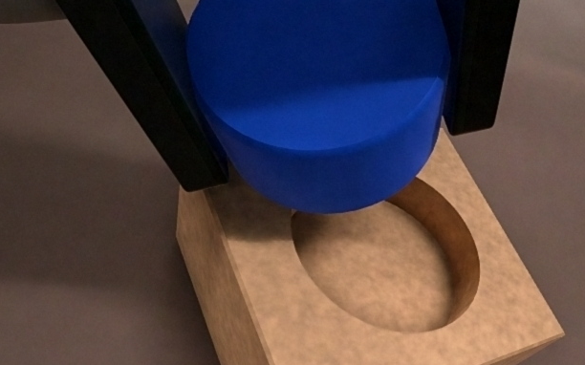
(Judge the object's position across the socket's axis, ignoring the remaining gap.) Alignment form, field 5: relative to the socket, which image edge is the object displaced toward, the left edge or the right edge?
Left edge

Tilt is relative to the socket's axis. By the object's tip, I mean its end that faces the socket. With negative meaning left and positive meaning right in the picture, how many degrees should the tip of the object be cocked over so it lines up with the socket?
-16°

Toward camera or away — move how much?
8 mm toward the camera.

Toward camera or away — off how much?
8 mm away from the camera.

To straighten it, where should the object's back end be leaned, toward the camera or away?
It should be leaned away from the camera.
